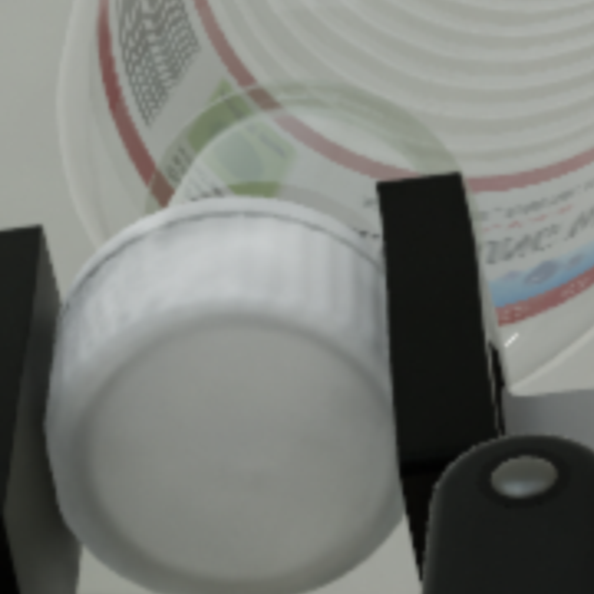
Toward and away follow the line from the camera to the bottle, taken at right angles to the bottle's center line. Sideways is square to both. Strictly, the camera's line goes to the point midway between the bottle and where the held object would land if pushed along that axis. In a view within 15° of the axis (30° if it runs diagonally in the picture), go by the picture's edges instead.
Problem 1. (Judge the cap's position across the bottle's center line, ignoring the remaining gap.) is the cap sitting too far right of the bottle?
no
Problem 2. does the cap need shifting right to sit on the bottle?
yes
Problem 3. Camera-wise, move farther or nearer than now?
Nearer
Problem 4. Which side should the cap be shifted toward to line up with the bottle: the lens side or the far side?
the lens side
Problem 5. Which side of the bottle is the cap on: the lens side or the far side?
the far side
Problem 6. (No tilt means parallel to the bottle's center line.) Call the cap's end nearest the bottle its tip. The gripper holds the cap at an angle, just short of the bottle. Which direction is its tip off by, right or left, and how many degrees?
Left, 13 degrees
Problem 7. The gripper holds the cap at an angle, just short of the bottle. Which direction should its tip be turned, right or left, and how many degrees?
Right, 13 degrees
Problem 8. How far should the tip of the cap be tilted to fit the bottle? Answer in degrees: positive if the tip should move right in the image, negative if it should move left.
+13°
